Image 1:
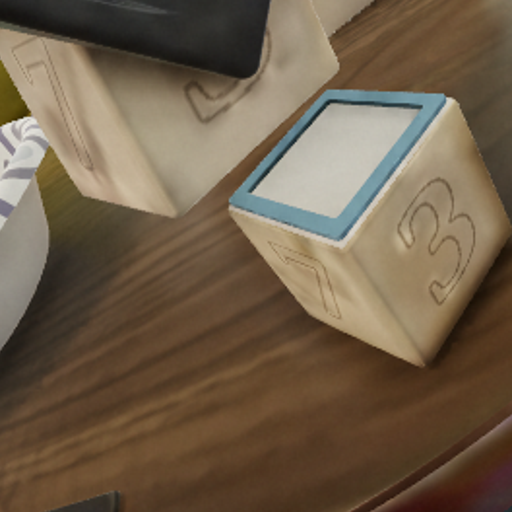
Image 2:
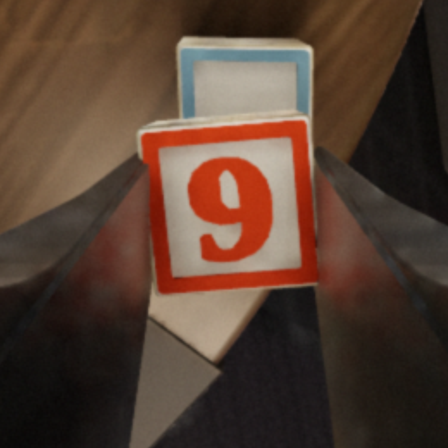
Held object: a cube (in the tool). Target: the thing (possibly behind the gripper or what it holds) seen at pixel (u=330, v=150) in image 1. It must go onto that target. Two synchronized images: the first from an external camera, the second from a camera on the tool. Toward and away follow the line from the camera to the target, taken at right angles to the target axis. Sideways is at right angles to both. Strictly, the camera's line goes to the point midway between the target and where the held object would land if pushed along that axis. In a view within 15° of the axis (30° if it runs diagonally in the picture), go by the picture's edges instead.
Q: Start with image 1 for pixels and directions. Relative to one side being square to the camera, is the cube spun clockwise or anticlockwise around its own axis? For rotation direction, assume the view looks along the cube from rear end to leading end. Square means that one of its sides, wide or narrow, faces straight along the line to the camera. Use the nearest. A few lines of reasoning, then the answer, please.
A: Across its leading end, its midline runs from [122, 209] to [275, 75]
Square to the camera, that would run from [111, 197] to [298, 78]
So it's rolled about 26° anticlockwise
=> anticlockwise
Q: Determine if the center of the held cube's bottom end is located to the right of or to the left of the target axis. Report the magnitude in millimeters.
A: left, 13.2 mm
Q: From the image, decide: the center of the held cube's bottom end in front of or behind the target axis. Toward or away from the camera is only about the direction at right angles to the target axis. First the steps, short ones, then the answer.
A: Leading end at [204, 137], target at [330, 150]
Gap along the axis ≈ 14.7 mm
Pushed straight on, it lands at [264, 211]
Its miss has a component of 8.3 px toward the viewer
Scale that way ≈ 3.36 px/mm
Offset = 8.3 / 3.36 = 2.5 mm
=> in front
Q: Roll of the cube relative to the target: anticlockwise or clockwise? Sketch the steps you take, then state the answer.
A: Across its leading end, its midline runs from [122, 209] to [275, 75]
Matched to the target, that would run from [118, 208] to [281, 75]
So it's rolled about 5° anticlockwise
=> anticlockwise
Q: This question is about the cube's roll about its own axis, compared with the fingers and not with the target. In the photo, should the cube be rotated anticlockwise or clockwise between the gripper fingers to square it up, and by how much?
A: It should be rotated 5° clockwise between the fingers.
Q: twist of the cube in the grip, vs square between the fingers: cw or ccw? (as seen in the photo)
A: ccw
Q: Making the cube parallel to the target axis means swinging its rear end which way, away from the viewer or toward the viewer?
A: toward
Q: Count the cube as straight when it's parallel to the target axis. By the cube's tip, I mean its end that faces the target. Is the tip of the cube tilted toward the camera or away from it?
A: toward
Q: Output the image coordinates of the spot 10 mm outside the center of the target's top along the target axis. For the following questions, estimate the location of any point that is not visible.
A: [295, 99]
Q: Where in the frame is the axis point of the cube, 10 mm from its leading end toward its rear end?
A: [166, 74]
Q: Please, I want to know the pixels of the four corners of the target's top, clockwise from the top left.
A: [326, 88], [452, 91], [337, 238], [222, 203]
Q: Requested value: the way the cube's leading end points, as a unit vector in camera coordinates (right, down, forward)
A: [0.40, 0.80, 0.45]
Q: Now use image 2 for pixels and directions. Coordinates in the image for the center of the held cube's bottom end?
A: [232, 186]
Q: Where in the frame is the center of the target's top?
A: [245, 111]
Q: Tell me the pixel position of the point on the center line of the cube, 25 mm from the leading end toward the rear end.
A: [230, 211]
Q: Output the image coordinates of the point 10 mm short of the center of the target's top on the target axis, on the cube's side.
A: [246, 120]
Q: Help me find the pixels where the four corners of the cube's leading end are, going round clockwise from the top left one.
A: [153, 121], [297, 107], [308, 251], [169, 262]
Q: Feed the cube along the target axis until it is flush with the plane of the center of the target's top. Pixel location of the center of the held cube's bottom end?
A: [232, 168]
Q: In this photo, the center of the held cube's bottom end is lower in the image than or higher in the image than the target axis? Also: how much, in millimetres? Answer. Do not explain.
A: lower, 13.1 mm
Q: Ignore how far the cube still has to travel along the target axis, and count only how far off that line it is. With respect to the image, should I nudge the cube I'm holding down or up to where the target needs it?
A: up
